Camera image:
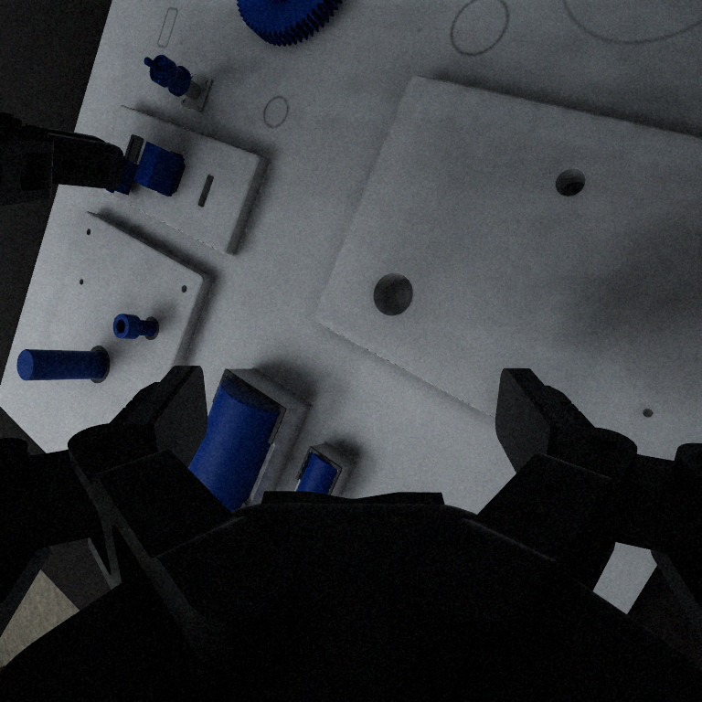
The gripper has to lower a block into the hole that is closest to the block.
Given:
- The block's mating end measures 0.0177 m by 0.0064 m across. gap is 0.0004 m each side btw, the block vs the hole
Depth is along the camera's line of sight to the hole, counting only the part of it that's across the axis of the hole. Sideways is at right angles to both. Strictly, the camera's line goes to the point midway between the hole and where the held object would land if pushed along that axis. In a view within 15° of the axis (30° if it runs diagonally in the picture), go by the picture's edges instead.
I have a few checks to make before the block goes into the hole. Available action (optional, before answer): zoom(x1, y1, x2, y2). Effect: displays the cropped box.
zoom(80, 130, 210, 260)
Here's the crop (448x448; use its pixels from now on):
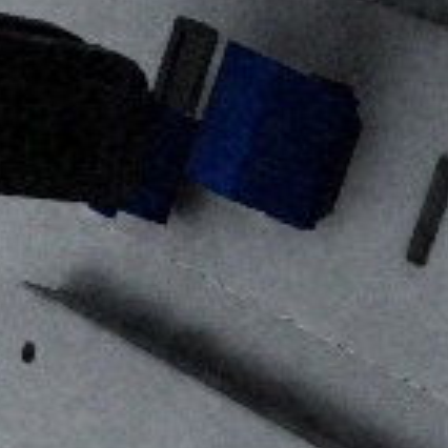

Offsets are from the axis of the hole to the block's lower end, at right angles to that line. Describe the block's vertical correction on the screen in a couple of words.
Move it up

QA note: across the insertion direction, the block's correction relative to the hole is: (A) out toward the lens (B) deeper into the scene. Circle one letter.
B

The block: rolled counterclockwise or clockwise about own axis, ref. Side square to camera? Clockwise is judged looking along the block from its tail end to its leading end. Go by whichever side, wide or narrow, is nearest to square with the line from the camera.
clockwise

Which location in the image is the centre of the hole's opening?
(176, 92)

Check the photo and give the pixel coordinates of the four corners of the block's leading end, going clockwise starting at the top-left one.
(178, 109), (201, 121), (165, 226), (144, 214)

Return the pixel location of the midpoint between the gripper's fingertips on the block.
(56, 109)

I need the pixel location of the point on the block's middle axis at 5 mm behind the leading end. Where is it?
(144, 158)

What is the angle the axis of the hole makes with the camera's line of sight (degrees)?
56 degrees

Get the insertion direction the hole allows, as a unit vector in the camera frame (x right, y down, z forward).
[0.48, 0.03, 0.87]

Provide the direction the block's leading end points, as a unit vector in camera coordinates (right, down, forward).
[0.51, 0.03, 0.86]

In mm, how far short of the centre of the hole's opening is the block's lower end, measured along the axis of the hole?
2 mm

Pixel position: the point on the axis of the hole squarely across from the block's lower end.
(163, 86)

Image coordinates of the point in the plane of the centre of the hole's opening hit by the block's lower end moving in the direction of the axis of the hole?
(185, 173)
